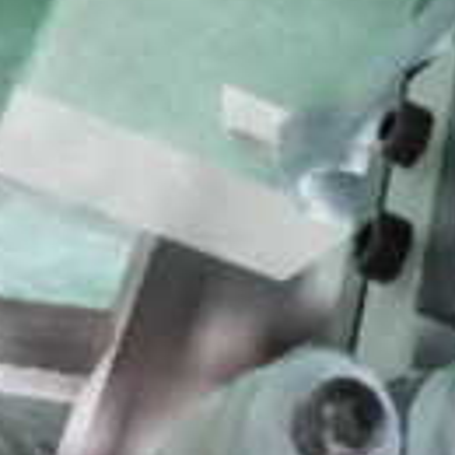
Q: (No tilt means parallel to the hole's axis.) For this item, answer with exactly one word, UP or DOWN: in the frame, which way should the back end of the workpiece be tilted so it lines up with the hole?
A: DOWN
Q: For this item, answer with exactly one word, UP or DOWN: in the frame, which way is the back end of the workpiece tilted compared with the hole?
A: UP
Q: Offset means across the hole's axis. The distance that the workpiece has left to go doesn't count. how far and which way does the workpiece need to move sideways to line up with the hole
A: 0.9 mm left
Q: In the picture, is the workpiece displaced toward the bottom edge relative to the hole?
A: Yes
